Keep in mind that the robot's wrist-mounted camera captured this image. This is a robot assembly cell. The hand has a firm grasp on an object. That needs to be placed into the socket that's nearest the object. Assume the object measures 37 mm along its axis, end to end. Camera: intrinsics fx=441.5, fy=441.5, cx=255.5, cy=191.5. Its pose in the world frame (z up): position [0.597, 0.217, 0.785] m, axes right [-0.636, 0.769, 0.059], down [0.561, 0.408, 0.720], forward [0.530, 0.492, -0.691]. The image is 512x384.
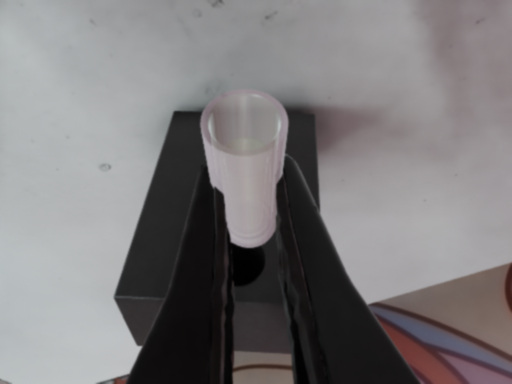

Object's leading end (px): (247, 219)
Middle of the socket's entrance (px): (236, 260)
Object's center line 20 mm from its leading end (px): (246, 173)
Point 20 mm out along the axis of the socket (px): (233, 219)
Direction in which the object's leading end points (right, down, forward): [0.00, 0.52, 0.85]
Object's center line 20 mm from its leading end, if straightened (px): (244, 158)
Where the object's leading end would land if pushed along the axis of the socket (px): (251, 292)

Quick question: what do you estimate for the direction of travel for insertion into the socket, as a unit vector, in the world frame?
[0.76, 0.65, 0.00]

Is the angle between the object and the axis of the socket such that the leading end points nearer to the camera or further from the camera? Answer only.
Further

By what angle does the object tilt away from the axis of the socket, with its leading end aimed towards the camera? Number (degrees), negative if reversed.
-12.4

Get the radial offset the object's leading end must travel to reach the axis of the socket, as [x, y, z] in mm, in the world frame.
[2.7, -3.1, -11.8]

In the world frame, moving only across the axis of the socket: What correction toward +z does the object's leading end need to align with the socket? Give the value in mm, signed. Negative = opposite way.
-11.8

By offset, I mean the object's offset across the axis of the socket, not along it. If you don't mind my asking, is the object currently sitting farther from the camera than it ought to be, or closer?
closer

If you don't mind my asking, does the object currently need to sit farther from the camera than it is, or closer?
farther

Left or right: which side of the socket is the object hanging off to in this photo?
right

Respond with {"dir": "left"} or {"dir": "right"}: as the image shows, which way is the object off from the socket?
{"dir": "right"}

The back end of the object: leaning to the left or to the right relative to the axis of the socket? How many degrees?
Right, 0.1 degrees
